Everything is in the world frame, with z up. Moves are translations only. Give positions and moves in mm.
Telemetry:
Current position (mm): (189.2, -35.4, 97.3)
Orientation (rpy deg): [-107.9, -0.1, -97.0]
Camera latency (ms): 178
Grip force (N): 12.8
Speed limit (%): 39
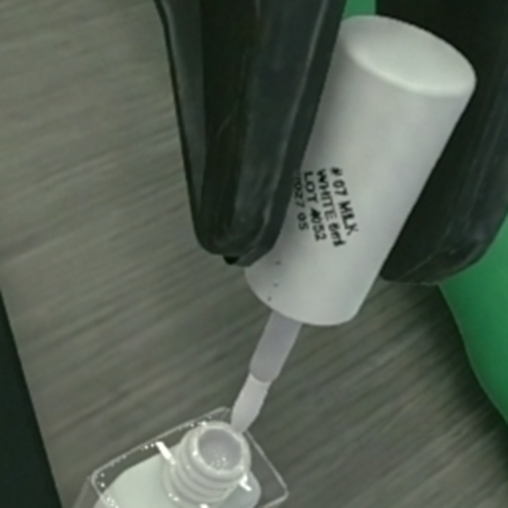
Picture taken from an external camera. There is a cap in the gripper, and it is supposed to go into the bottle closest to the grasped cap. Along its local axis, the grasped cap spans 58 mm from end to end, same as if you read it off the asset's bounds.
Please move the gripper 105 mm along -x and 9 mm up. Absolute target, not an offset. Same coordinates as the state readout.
(84.2, -35.4, 106.3)

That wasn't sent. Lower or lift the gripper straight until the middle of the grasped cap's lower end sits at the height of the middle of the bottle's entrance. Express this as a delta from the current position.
(0.0, 0.0, -6.5)
